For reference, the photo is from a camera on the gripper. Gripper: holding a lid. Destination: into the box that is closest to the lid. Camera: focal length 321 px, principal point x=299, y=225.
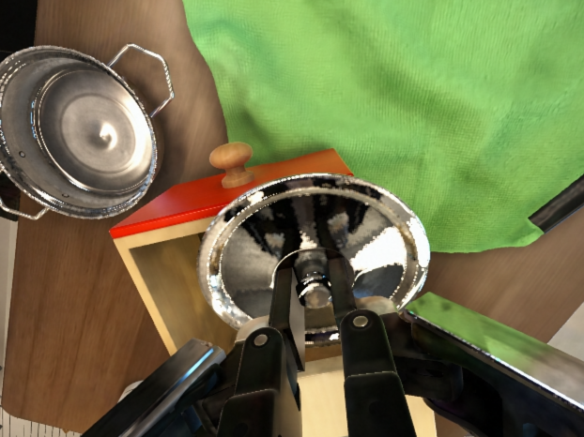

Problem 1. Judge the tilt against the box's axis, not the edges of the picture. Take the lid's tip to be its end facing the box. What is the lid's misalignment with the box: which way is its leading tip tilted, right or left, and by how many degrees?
Left, 3 degrees

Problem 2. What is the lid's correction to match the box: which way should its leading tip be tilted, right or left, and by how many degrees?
Right, 3 degrees

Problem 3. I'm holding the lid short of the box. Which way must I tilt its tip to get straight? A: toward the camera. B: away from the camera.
B

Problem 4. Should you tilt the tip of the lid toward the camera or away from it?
away

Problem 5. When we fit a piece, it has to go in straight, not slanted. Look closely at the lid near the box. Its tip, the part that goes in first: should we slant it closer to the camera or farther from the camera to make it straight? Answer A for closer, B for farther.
B

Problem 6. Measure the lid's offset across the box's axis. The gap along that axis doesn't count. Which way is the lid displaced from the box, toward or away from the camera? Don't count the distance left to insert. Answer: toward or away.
toward

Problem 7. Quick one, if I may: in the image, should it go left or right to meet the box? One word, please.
left

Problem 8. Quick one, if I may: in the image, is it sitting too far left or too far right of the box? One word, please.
right

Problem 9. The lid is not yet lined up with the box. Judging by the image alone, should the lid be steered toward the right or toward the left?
Toward the left
